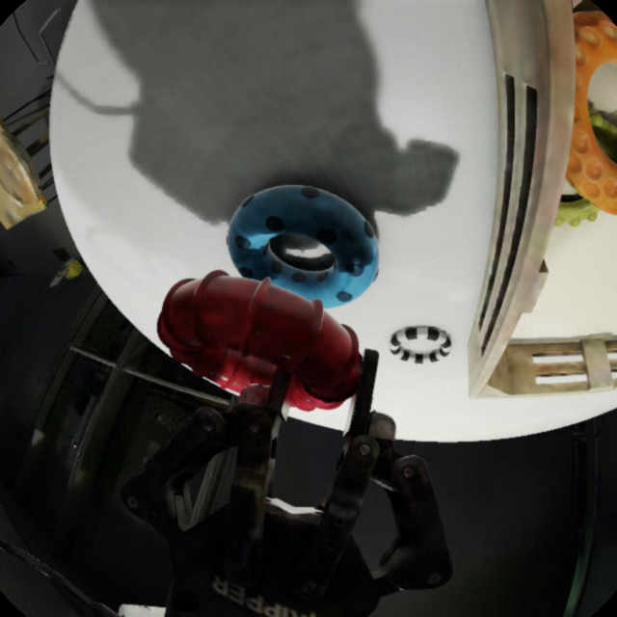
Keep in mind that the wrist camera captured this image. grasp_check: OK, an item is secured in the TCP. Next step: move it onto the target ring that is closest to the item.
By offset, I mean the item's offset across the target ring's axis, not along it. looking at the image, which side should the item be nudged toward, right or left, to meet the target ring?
right
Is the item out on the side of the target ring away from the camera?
No
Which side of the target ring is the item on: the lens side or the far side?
the lens side
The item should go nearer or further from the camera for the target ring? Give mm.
Further, 9 mm.
